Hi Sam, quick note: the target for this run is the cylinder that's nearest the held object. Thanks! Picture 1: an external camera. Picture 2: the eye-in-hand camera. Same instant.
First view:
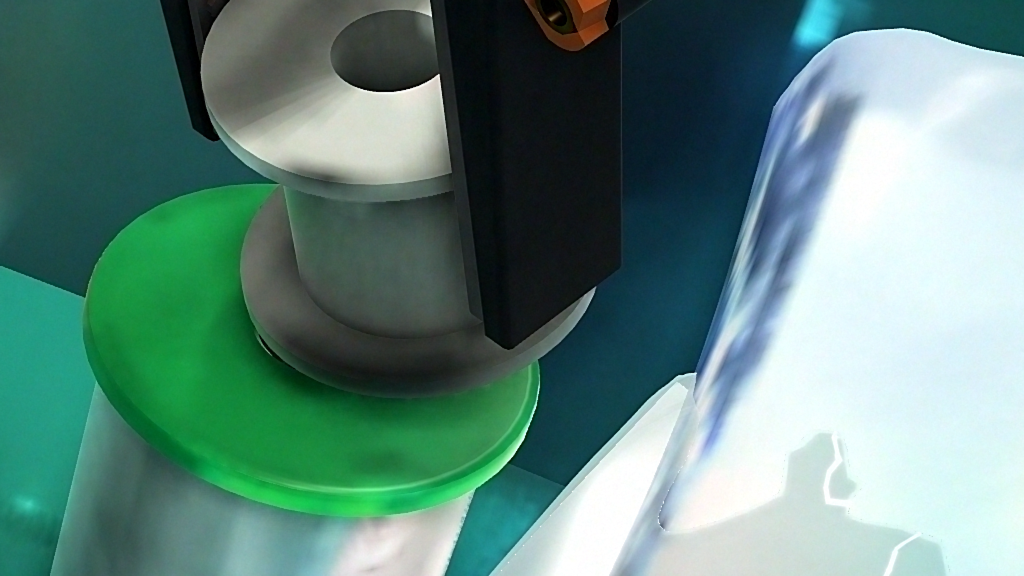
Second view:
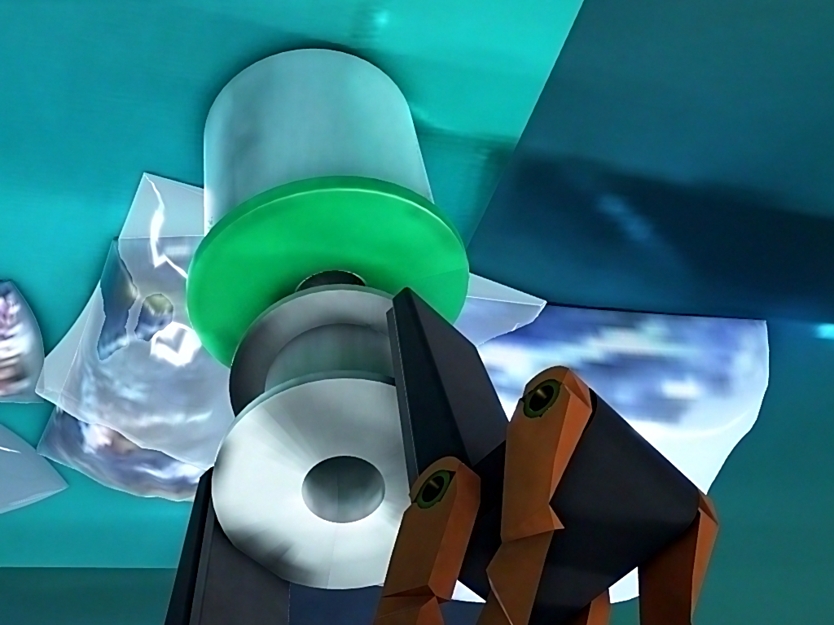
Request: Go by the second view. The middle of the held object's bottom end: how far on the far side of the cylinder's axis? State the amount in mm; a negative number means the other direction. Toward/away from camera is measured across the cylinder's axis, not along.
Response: +11.4
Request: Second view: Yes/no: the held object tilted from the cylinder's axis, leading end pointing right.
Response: Yes
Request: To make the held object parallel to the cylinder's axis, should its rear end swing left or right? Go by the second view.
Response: Right
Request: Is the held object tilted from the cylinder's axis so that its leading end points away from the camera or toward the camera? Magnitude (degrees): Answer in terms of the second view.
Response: Away, 19 degrees
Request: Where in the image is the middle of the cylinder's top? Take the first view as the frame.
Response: (317, 330)
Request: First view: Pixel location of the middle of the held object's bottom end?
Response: (421, 264)
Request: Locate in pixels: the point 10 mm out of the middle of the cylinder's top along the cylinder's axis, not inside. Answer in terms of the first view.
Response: (332, 278)
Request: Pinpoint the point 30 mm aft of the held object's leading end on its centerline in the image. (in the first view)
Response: (399, 105)
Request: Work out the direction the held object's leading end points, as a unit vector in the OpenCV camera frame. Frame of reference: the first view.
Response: [0.08, 0.69, 0.72]
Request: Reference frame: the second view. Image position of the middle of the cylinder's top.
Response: (331, 300)
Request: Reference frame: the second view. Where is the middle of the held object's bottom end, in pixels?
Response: (341, 382)
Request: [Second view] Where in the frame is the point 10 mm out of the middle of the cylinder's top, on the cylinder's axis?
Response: (336, 331)
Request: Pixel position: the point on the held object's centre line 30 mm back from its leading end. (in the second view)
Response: (342, 460)
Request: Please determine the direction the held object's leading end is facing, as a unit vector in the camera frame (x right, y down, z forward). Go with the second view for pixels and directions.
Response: [-0.08, -0.45, 0.89]
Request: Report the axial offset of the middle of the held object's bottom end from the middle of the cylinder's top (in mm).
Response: 15.3 mm
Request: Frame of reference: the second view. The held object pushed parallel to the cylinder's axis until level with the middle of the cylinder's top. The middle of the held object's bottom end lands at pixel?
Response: (333, 334)
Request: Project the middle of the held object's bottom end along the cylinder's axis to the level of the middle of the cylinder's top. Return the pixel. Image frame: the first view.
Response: (397, 345)
